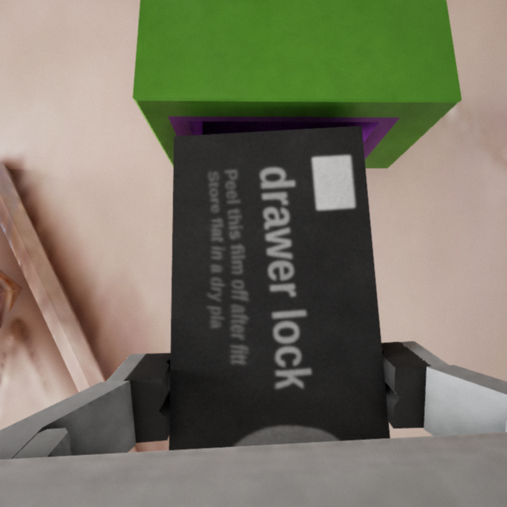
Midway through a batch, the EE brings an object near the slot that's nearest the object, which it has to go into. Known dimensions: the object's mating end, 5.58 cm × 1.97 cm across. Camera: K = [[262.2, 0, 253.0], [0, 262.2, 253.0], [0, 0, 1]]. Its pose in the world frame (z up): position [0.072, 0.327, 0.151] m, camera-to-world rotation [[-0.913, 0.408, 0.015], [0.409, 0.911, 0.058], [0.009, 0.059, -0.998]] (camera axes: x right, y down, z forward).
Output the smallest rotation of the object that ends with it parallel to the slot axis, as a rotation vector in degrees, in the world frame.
[8, -3, -2]
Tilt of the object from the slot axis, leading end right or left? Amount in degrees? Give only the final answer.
Left, 1 deg
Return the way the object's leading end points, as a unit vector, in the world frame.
[-0.37, -0.93, -0.08]
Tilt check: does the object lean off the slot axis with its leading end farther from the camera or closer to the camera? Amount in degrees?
Closer, 9 deg
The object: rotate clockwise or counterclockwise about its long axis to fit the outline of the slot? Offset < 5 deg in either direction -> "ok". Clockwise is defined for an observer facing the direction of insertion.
ok
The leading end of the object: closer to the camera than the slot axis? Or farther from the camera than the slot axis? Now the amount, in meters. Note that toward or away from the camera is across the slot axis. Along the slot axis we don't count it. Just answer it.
Closer, 0.0098 m
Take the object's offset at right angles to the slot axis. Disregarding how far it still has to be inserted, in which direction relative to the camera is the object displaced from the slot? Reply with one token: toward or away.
toward
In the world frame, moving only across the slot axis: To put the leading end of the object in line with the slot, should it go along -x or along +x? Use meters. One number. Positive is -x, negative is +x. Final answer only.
0.0041
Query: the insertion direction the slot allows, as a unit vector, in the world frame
[-0.39, -0.89, -0.22]
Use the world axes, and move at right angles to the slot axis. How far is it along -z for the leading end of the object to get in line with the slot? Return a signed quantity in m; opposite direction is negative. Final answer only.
0.0091
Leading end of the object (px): [266, 143]
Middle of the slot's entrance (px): [279, 143]
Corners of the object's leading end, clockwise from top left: [173, 131], [361, 125], [337, 153], [189, 158]
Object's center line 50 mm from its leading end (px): [273, 299]
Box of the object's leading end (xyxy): [173, 125, 361, 158]
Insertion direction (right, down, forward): [-0.01, -0.99, 0.16]
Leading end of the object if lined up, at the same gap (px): [279, 158]
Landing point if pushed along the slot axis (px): [265, 127]
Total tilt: 9 deg
